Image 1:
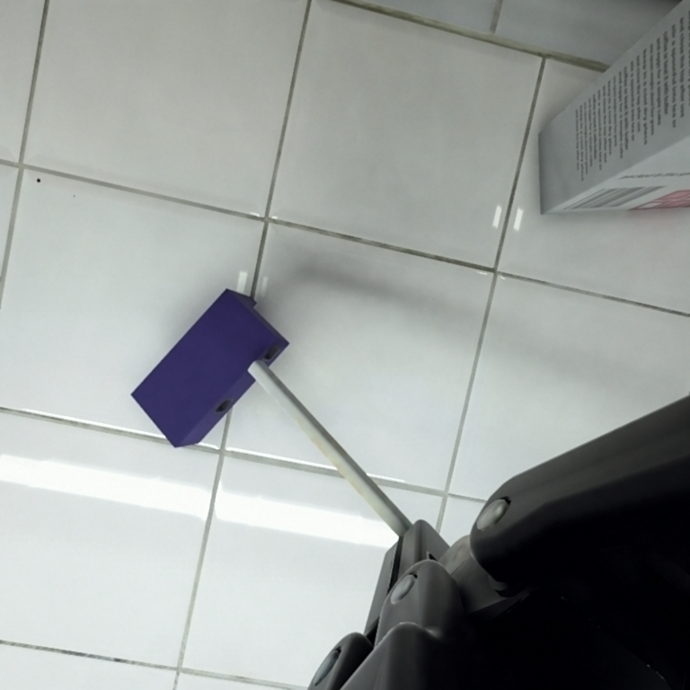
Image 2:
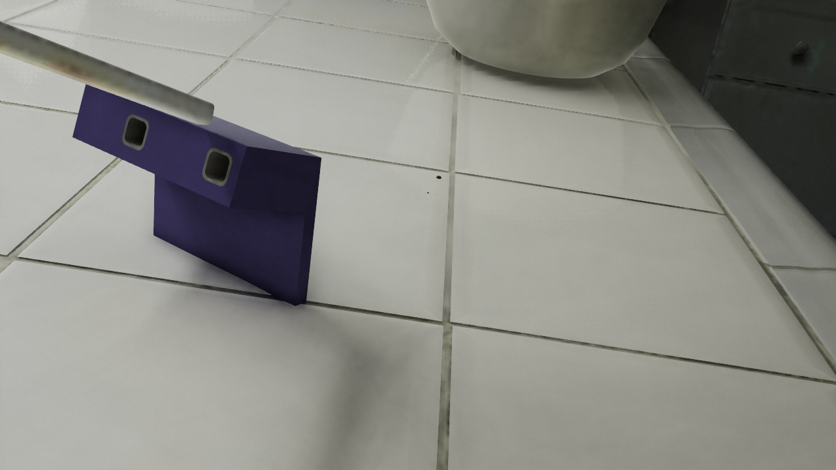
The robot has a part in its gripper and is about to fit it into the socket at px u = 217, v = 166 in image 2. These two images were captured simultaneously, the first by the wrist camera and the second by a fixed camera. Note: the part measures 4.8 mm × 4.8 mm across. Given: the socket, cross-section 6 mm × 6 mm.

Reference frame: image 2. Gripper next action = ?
Tilt the part's tail end 7 degrees toward the bottom of the picture, pivoting on its leading end. Twist it 13 degrees clockwise, as seen from its tail end. Shift the part 10.7 mm toward the bottom of the picture and 3.1 mm nearer to the camera. Then guide it straight in.
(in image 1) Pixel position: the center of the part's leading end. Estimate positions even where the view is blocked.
(255, 365)
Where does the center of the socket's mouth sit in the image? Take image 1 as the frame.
(271, 353)
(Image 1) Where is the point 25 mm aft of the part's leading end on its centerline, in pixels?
(304, 419)
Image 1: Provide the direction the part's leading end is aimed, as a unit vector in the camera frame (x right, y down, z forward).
[-0.69, -0.64, 0.35]
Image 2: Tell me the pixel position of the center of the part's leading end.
(204, 113)
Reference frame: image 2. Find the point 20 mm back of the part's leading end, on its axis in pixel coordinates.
(135, 88)
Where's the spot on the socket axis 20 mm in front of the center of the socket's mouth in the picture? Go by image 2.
(146, 158)
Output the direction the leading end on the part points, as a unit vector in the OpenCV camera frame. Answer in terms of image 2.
[0.44, 0.12, 0.89]
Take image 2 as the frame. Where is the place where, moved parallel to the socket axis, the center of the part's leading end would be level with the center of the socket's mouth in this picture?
(213, 115)
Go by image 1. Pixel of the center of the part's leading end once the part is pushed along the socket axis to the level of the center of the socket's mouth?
(250, 360)
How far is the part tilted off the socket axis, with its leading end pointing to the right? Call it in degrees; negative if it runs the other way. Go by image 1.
+1
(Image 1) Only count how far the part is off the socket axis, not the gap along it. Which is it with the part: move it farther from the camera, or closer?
Move it farther from the camera, 8.8 mm.
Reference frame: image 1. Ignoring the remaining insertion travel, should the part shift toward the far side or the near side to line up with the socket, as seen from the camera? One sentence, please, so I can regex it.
It should shift toward the far side.
